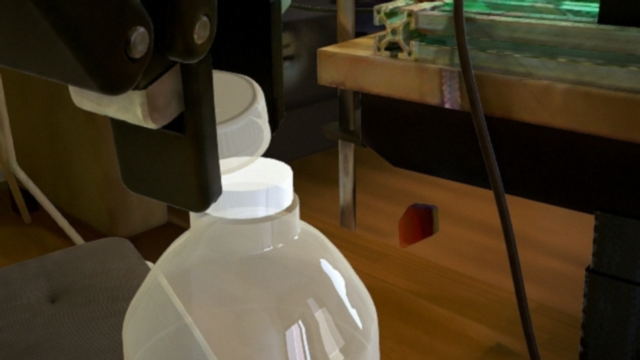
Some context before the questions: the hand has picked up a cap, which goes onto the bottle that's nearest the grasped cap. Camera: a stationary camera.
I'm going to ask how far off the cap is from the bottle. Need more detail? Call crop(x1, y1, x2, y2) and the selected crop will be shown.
crop(60, 30, 310, 280)
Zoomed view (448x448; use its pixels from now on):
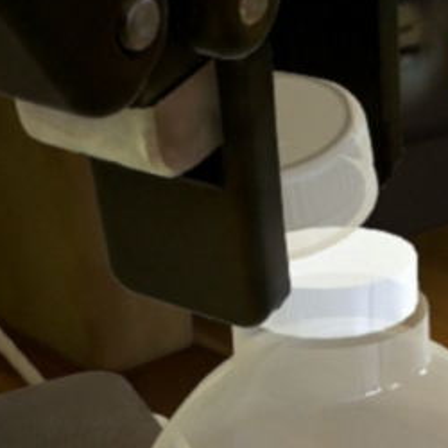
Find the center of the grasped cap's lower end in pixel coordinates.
[268, 199]
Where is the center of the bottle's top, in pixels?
[329, 255]
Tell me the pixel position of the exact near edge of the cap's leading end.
[272, 265]
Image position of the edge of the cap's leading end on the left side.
[157, 212]
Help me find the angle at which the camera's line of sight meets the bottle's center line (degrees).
69.4
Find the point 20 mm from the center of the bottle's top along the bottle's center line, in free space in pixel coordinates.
[322, 99]
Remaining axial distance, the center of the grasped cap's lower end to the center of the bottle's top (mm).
6.2 mm
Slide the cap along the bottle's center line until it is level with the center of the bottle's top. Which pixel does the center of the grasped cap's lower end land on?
[270, 245]
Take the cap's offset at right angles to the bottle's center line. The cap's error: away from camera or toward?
Away from the camera.
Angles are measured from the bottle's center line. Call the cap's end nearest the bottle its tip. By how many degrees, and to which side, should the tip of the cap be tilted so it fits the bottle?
5.0° to the left
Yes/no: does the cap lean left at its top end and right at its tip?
yes
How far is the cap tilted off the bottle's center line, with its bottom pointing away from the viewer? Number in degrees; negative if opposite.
15.9
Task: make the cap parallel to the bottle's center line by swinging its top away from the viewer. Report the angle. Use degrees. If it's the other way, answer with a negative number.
15.9
